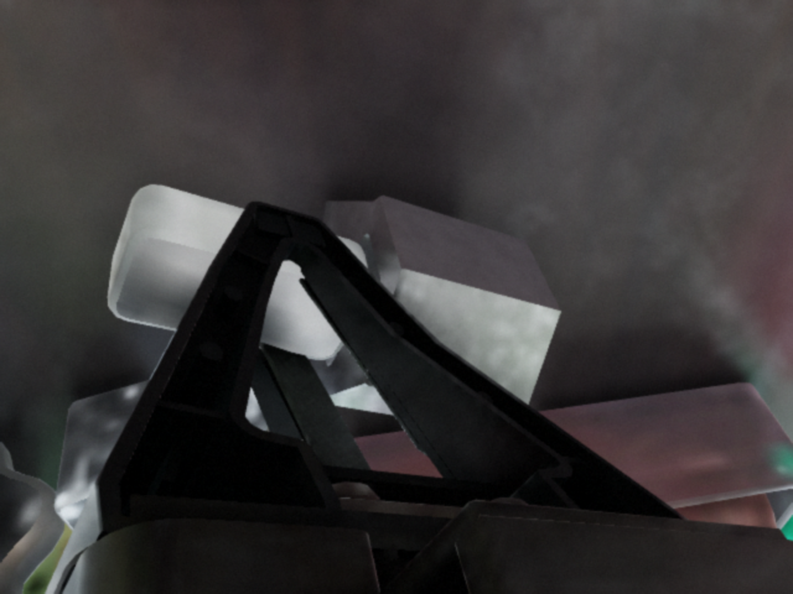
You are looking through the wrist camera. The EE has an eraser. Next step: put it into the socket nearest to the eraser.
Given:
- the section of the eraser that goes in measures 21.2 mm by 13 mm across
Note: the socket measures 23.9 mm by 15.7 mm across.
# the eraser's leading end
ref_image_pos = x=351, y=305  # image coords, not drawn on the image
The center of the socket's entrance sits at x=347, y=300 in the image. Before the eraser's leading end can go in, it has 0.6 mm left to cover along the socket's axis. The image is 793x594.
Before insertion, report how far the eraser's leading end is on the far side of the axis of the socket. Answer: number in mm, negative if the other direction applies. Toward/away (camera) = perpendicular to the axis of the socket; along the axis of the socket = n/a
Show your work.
Leading end at x=351, y=305, socket at x=347, y=300
Gap along the axis ≈ 0.6 mm
Pushed straight in, it lands at x=354, y=306
Its miss has a component of 8.4 px nearer to the camera
Scale that way ≈ 2.08 px/mm
Offset = 8.4 / 2.08 = 4.0 mm
Final answer: -4.0
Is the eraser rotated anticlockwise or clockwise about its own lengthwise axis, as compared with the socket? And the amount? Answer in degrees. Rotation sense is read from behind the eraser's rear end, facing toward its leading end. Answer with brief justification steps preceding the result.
Across its leading end, its midline runs from x=330, y=337 to x=374, y=270
Matched to the socket, that would run from x=331, y=338 to x=374, y=269
So it's rolled about 1° clockwise
Final answer: 1° clockwise
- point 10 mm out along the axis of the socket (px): x=299, y=289
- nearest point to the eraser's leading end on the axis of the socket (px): x=344, y=299
